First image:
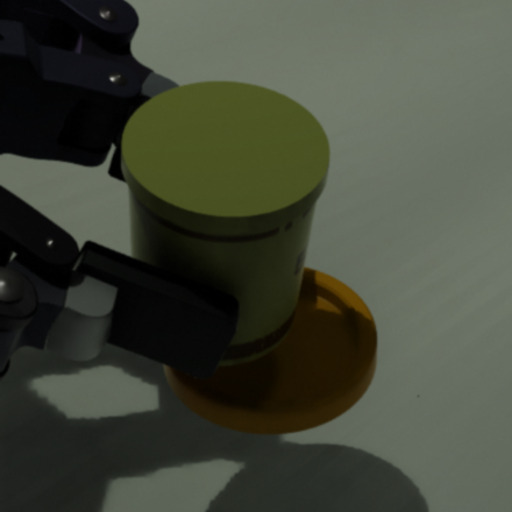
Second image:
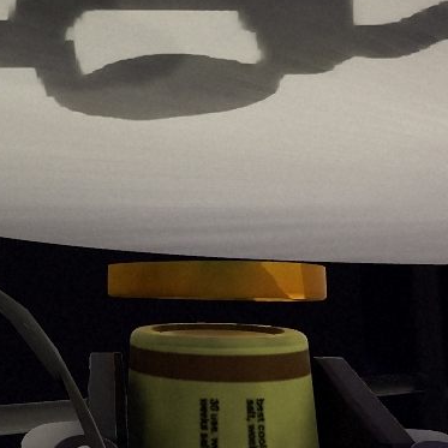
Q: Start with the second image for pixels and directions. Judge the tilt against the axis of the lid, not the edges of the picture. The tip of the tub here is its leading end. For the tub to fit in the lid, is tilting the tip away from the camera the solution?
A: Yes
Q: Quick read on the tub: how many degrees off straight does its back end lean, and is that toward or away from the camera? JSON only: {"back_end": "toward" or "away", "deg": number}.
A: {"back_end": "away", "deg": 4}
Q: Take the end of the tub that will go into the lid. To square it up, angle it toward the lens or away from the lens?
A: Away from the lens
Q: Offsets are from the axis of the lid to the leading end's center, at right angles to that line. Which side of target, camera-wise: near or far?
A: Near.
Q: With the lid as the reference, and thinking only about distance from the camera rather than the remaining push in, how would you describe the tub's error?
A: Closer to the camera than the target
